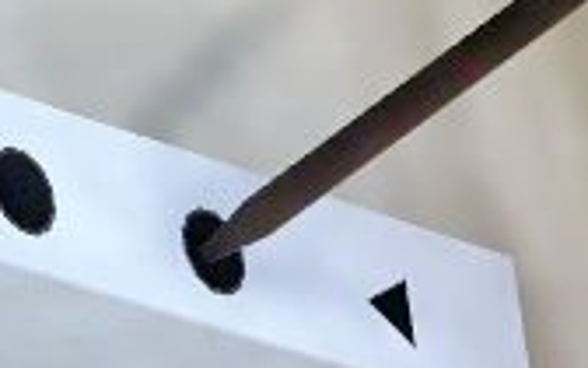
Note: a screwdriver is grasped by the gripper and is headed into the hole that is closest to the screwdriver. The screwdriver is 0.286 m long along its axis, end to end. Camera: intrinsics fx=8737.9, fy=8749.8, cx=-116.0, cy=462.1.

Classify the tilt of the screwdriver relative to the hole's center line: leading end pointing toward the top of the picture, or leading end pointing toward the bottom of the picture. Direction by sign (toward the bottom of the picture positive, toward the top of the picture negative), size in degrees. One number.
10
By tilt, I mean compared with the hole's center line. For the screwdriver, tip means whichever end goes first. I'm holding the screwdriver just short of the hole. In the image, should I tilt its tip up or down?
Up
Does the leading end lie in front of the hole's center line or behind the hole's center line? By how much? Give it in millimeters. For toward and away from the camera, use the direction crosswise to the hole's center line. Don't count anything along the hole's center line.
3.4 mm in front
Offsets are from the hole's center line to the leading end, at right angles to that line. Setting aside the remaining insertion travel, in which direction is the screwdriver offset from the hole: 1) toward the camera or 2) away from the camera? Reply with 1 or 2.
1
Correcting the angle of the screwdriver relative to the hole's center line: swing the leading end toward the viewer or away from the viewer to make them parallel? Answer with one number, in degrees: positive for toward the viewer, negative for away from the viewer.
-7
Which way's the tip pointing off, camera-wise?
Toward the camera.
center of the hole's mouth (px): (213, 251)
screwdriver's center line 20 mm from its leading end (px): (329, 164)
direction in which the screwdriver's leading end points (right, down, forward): [-0.69, 0.51, 0.51]
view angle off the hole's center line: 55°
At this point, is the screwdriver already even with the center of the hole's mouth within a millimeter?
yes
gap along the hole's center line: 0.4 mm
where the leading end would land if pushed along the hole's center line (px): (198, 260)
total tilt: 12°
